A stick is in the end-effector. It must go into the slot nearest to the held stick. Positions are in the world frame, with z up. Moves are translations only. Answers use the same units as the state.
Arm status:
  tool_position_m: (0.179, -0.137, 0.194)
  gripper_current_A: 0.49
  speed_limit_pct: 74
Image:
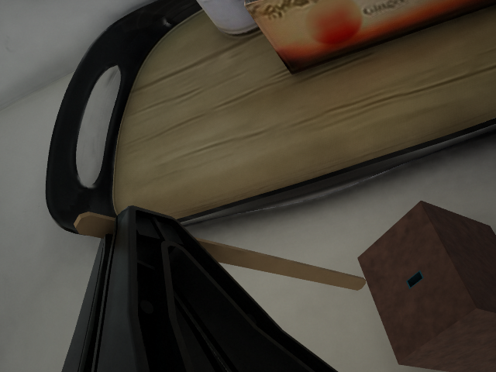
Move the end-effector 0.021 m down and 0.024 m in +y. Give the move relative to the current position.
(0.000, 0.024, -0.021)
